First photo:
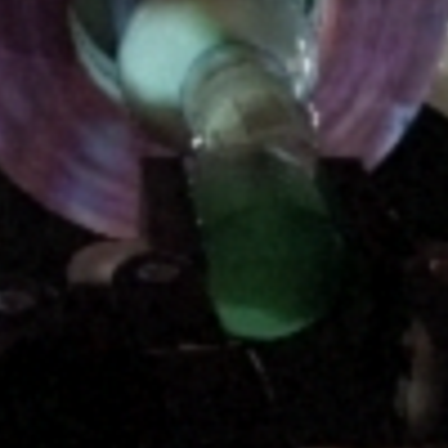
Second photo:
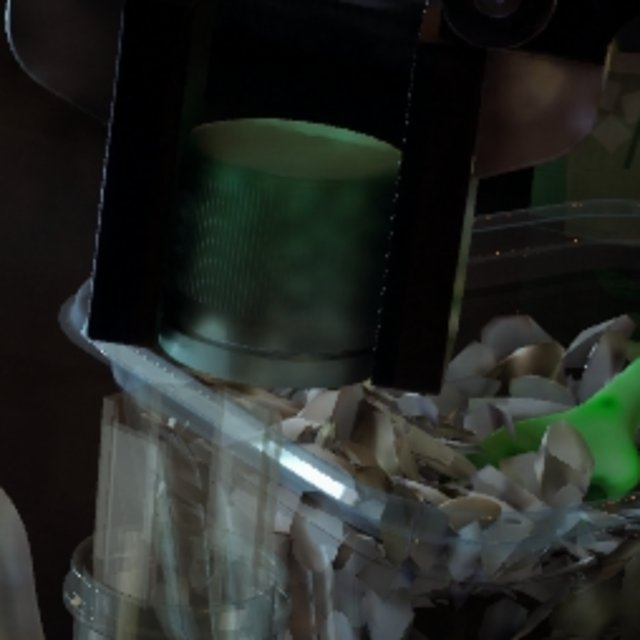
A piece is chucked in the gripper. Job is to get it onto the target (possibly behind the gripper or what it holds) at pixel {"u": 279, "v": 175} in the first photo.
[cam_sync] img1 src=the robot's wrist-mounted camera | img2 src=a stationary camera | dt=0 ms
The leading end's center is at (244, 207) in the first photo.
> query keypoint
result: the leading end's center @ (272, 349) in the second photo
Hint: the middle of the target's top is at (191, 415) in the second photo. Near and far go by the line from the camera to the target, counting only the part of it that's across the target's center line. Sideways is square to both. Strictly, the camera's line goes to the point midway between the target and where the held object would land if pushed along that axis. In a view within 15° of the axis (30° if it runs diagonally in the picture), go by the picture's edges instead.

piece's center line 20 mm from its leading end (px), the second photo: (293, 171)
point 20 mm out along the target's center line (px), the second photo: (205, 239)
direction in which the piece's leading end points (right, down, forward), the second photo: [-0.08, 0.94, 0.32]
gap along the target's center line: 7.7 mm
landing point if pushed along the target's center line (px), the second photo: (266, 416)
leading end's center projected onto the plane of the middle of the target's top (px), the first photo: (236, 188)
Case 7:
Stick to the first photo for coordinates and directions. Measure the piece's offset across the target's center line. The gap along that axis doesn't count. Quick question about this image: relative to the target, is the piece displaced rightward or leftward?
It's displaced leftward.
